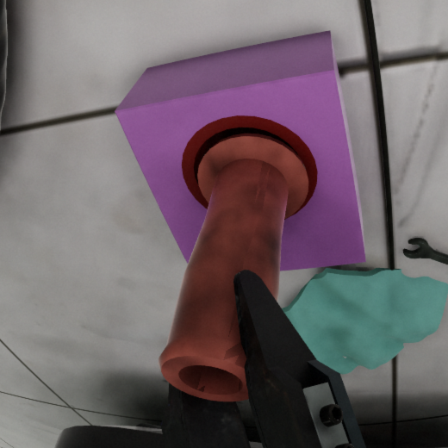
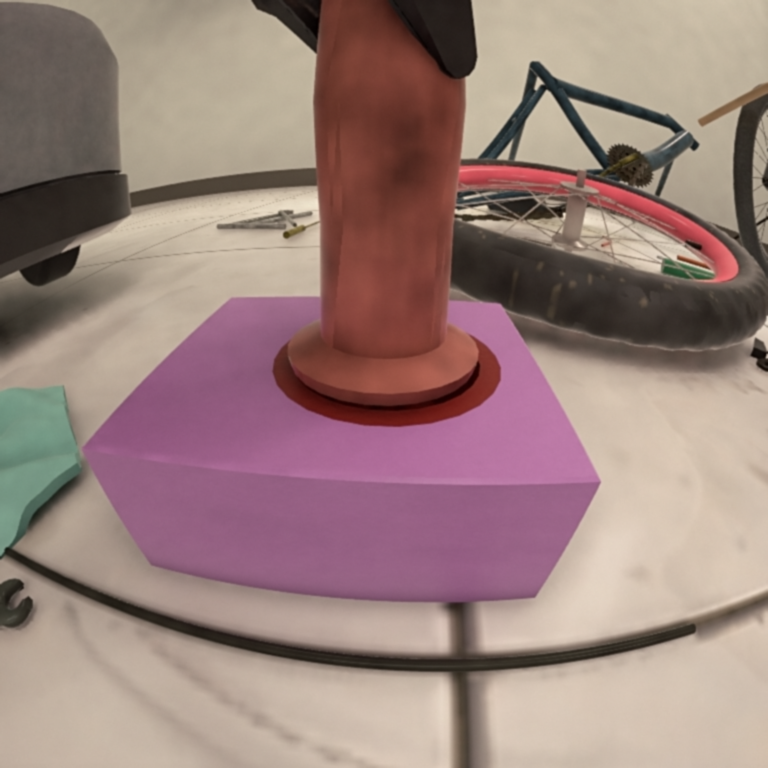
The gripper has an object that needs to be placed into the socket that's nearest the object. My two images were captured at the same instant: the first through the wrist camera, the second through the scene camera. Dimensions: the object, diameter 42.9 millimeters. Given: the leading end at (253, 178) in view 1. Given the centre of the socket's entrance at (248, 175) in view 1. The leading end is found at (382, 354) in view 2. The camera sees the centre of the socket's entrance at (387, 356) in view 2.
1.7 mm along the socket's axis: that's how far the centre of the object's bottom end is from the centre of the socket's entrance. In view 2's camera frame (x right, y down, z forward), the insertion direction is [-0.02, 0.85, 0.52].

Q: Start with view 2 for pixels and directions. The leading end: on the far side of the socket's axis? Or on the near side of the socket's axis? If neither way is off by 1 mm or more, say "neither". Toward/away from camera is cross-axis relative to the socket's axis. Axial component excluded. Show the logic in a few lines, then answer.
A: View 2: leading end at (382, 354), socket at (387, 356)
View 1: leading end at (253, 178), socket at (248, 175)
Let g be the gap along the axis, d the offset away from view 2's camera, and s the offset to the right in view 2
s ≈ -1.0 mm
In view 2 it looks 0.6 mm out along the axis: 0.89 g + 0.46 d = 0.6
In view 1 it looks 2.2 mm across the axis (right is positive): -0.9 d - 0.44 s = 2.2
Solving: g = 1.7 mm, d = -2.0 mm
Answer: near side

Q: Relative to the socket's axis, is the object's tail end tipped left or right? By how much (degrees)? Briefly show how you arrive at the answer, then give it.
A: Leading end at (382, 354)
50 mm back along its center line: (388, 125)
If it were straight, that would be at (387, 125)
The difference has a component of 1.7 px right
At about 5.22 px/mm, that's 1.7 / 5.22 = 0.3 mm
Its tail end leans asin(0.3 / 50) = 0° that way
Answer: 0 deg
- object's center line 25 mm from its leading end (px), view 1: (244, 222)
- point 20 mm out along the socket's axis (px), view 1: (241, 209)
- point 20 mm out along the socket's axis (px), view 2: (389, 274)
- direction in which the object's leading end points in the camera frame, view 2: [-0.02, 0.86, 0.52]
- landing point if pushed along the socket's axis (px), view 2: (382, 360)
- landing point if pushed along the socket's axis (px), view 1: (253, 176)
